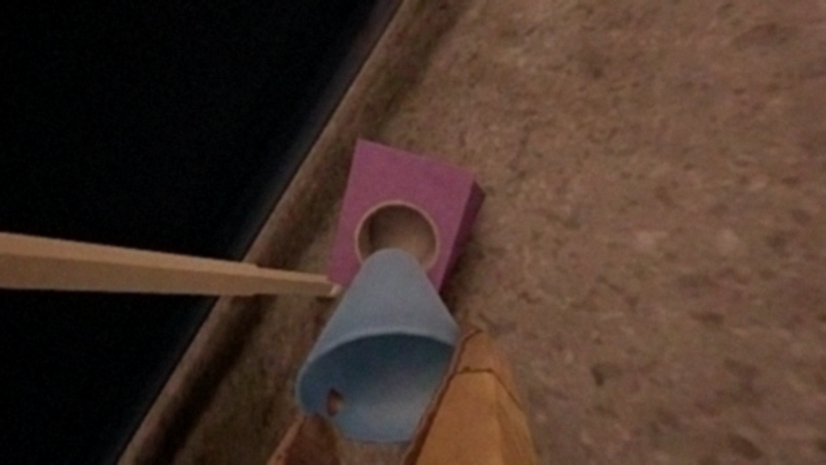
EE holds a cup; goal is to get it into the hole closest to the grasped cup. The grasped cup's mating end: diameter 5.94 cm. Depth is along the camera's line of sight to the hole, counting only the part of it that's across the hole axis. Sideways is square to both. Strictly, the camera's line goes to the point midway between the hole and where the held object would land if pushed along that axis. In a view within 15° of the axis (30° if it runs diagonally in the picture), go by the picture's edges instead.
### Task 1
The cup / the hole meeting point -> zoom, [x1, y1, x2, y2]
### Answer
[250, 135, 580, 465]
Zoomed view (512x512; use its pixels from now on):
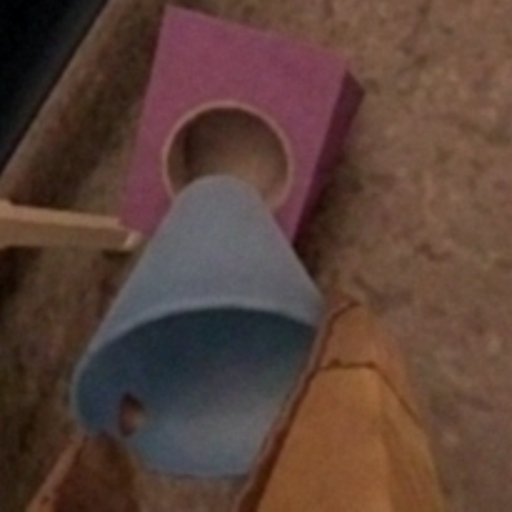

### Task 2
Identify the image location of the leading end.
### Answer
(218,211)

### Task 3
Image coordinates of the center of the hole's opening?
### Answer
(226,167)

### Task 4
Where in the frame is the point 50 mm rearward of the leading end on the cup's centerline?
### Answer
(218,292)

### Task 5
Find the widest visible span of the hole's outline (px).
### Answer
122 px

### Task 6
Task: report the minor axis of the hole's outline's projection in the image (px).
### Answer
117 px

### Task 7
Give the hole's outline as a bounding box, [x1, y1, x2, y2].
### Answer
[167, 106, 287, 225]

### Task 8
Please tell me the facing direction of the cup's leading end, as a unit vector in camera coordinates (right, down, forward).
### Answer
[-0.07, -0.48, 0.87]

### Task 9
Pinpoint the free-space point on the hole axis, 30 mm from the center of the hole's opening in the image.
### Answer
(218,184)

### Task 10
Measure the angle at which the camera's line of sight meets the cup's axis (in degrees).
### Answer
37°

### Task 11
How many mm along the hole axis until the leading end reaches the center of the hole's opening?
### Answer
Can't tell exactly from this far: about 6 to 29 mm. A closer look would settle it.

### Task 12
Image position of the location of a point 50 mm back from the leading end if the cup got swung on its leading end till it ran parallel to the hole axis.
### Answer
(199,257)

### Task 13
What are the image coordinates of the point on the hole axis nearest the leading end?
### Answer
(222,176)

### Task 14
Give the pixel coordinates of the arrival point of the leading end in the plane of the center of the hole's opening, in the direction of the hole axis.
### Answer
(223,199)

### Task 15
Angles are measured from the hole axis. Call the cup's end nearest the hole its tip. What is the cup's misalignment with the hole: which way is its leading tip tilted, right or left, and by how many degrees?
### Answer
Left, 14 degrees

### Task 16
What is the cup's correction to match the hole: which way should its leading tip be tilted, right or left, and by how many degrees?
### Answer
Right, 14 degrees

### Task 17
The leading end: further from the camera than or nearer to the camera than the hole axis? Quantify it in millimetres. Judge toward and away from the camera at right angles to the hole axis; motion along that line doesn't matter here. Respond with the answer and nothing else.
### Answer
Further, 16.0 mm

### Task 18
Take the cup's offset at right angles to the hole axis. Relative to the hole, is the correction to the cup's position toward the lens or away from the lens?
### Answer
Toward the lens

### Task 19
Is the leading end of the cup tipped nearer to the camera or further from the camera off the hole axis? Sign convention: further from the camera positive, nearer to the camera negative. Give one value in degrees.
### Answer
-13

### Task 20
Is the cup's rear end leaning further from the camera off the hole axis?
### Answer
Yes
